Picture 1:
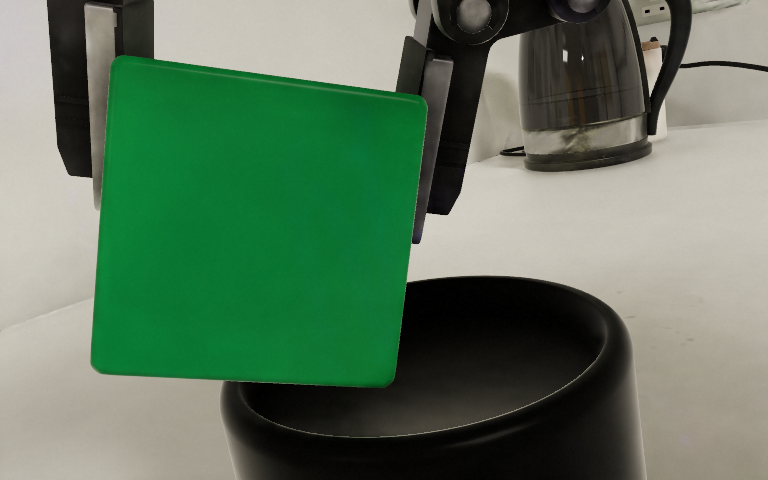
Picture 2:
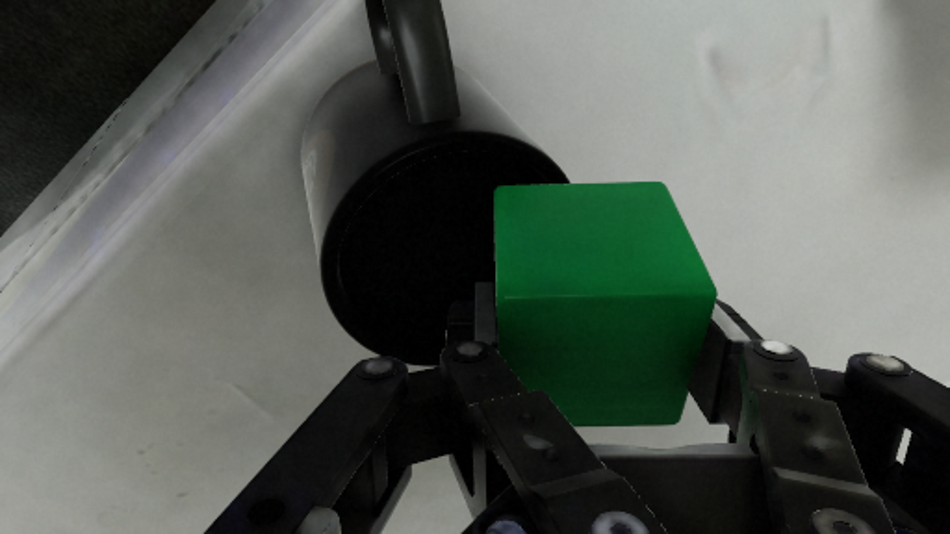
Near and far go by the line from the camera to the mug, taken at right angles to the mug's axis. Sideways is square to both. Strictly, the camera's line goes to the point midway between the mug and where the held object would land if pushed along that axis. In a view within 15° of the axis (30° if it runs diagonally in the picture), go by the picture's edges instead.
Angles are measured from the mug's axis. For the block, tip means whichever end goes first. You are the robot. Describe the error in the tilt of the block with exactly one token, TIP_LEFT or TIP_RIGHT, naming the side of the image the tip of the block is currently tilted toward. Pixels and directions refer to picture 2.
TIP_RIGHT
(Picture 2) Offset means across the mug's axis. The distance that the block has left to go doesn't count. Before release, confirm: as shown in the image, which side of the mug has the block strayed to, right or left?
Right
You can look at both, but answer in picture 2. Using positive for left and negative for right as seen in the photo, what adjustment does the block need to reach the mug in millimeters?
+33 mm
